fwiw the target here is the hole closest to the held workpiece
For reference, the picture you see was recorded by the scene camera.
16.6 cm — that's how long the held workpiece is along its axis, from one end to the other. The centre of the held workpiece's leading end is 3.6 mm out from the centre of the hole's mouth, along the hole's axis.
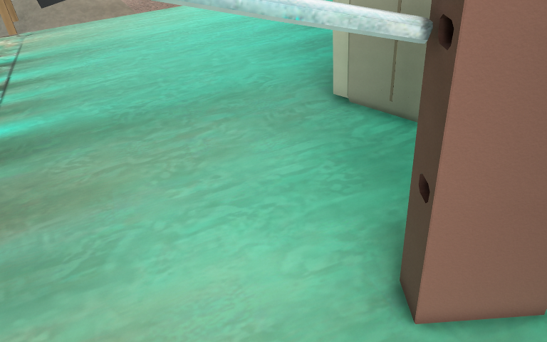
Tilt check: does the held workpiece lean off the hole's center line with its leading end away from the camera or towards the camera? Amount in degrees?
away, 5°
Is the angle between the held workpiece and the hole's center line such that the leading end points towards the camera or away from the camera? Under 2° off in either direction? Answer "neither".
away
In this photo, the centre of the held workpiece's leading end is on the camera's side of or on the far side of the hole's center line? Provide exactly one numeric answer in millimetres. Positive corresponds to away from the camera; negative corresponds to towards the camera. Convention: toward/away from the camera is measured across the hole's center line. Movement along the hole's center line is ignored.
7
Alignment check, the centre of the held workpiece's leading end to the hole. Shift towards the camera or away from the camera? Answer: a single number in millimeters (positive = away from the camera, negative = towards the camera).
-7
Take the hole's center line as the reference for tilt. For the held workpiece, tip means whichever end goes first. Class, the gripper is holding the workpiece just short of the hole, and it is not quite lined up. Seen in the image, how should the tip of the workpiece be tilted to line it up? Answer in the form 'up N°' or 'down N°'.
up 14°
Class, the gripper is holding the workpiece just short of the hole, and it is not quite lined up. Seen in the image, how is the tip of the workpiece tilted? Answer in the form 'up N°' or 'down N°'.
down 14°
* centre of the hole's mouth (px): (445,32)
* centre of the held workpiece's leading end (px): (426,31)
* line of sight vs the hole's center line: 69°
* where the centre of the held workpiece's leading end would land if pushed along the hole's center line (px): (437,29)
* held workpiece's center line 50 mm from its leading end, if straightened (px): (268,45)
